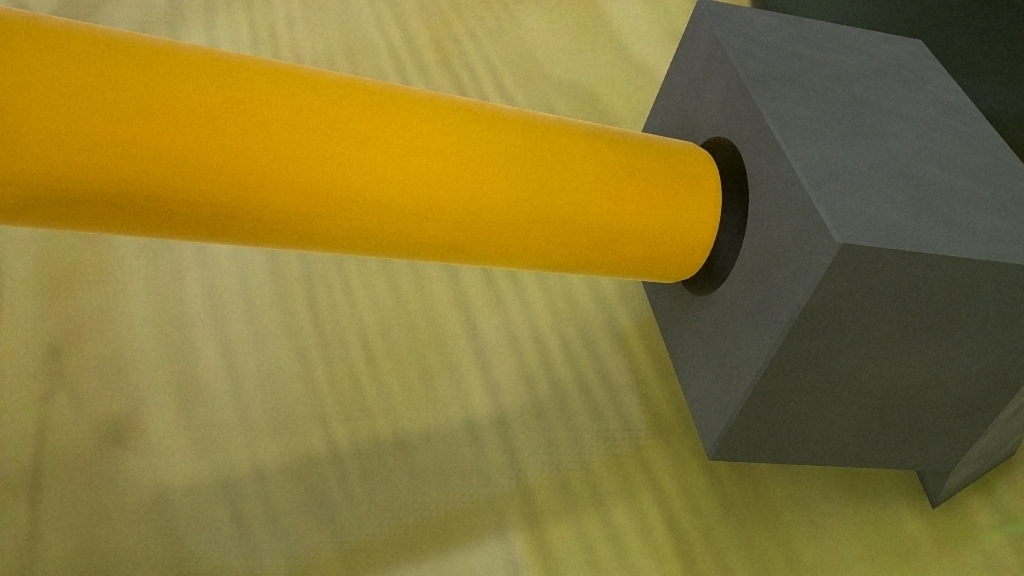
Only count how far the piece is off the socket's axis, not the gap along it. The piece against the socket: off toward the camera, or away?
away

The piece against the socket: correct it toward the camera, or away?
toward the camera

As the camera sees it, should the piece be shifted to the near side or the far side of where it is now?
the near side
